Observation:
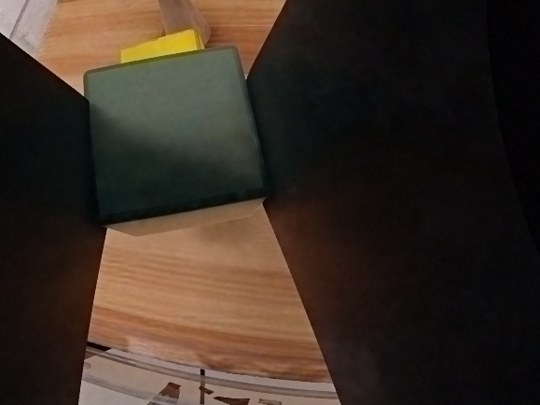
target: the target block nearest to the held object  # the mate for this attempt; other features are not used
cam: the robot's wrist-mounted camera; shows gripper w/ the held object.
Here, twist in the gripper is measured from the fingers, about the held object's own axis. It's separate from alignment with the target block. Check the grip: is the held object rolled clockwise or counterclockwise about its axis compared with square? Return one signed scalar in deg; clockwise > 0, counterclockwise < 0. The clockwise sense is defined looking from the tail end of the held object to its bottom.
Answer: -2
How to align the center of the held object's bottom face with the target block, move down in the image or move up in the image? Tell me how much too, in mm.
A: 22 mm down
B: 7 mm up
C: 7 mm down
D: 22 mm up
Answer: D
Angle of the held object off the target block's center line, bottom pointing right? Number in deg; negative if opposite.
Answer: -11
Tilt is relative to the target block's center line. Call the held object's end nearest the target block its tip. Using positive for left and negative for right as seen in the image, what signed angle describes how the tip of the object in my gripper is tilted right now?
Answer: 11°
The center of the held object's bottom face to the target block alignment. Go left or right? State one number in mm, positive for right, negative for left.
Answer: -10
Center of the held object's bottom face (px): (182, 169)
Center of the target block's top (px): (165, 112)
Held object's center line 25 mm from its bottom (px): (172, 135)
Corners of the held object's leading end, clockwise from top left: (118, 124), (229, 105), (253, 216), (132, 237)
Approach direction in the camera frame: [0.21, 0.29, 0.94]
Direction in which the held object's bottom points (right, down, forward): [0.01, 0.27, 0.96]
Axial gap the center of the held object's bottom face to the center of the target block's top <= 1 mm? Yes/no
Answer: No
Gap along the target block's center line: 14 mm
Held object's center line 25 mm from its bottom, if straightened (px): (146, 133)
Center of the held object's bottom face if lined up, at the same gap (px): (149, 92)
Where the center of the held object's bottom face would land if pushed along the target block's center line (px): (196, 182)
